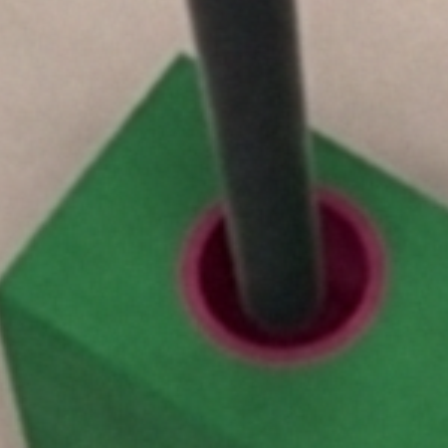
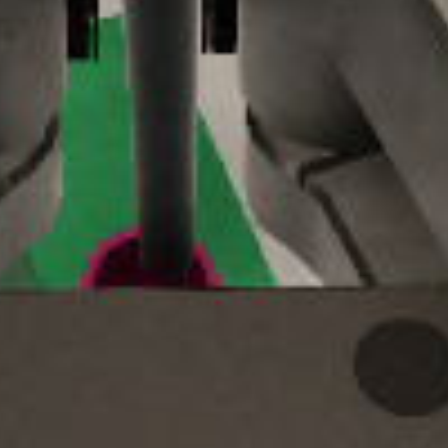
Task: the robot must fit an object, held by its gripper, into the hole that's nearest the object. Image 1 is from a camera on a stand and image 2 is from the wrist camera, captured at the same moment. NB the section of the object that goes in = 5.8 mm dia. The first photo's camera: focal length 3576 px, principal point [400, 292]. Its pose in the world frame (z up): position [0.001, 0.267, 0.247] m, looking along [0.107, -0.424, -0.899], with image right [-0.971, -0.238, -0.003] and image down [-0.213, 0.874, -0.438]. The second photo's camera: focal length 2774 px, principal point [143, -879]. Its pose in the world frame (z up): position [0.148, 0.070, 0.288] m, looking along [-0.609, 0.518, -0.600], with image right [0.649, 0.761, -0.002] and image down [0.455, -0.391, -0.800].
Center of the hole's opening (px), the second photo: [150, 288]
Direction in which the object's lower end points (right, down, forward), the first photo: [0.04, 0.51, 0.86]
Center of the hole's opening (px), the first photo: [283, 270]
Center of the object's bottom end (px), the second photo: [166, 259]
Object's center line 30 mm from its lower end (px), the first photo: [247, 44]
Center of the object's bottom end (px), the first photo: [284, 302]
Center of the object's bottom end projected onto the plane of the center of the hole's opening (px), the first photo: [284, 310]
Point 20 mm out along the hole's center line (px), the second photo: [150, 172]
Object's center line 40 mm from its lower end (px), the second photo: [161, 47]
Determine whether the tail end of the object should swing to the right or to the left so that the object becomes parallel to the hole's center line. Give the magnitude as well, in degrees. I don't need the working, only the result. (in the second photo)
Right, 1°
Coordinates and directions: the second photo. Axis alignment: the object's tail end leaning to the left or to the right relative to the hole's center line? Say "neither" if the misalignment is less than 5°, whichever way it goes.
neither
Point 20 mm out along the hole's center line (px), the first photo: [272, 126]
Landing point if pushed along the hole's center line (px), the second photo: [166, 265]
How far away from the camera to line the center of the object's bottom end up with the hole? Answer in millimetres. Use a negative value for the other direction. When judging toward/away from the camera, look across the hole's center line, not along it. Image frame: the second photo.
-2.5
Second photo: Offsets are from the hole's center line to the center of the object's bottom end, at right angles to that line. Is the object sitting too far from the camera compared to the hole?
Yes
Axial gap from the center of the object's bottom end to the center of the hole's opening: 1.1 mm
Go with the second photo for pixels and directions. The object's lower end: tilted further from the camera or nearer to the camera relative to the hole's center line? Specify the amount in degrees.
Further, 5°
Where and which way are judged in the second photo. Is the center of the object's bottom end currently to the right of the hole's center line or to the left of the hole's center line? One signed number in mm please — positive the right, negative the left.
1.6
